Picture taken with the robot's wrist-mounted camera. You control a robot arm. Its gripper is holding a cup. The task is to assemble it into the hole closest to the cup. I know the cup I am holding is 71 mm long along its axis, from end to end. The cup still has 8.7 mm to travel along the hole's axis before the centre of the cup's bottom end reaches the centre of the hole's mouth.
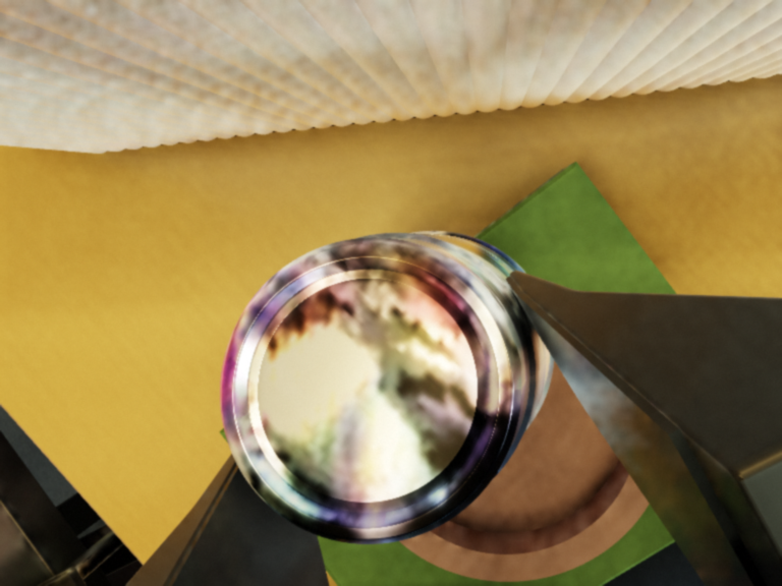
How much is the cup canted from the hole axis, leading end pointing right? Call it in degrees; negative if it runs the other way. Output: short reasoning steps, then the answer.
Leading end at x=426, y=353
50 mm back along its center line: x=385, y=373
If it were straight, that would be at x=402, y=411
The difference has a component of 20.0 px left
At about 5.32 px/mm, that's 20.0 / 5.32 = 3.8 mm
Its back end leans asin(3.8 / 50) = 4° that way, so its leading end points right
=> 4
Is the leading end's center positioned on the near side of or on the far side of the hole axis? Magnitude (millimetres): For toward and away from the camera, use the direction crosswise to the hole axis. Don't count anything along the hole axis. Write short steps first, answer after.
Leading end at x=426, y=353, hole at x=503, y=435
Gap along the axis ≈ 8.7 mm
Pushed straight in, it lands at x=429, y=346
Its miss has a component of 79.7 px to the near side
Scale that way ≈ 3.51 px/mm
Offset = 79.7 / 3.51 = 22.7 mm
=> Near side, 22.7 mm
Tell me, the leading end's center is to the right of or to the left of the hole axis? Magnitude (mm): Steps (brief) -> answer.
Leading end at x=426, y=353, hole at x=503, y=435
Gap along the axis ≈ 8.7 mm
Pushed straight in, it lands at x=429, y=346
Its miss has a component of 83.4 px left
Scale that way ≈ 3.64 px/mm
Offset = 83.4 / 3.64 = 22.9 mm
=> Left, 22.9 mm
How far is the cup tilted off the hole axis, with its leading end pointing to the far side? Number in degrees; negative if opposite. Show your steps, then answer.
Leading end at x=426, y=353
50 mm back along its center line: x=385, y=373
If it were straight, that would be at x=402, y=411
The difference has a component of 34.7 px to the near side
At about 5.19 px/mm, that's 34.7 / 5.19 = 6.7 mm
Its back end leans asin(6.7 / 50) = 8° that way, so its leading end points to the far side
=> 8
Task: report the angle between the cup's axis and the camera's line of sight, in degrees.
10°
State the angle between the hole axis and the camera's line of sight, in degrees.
19°
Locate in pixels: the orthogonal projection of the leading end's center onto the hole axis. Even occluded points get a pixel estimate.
x=504, y=447
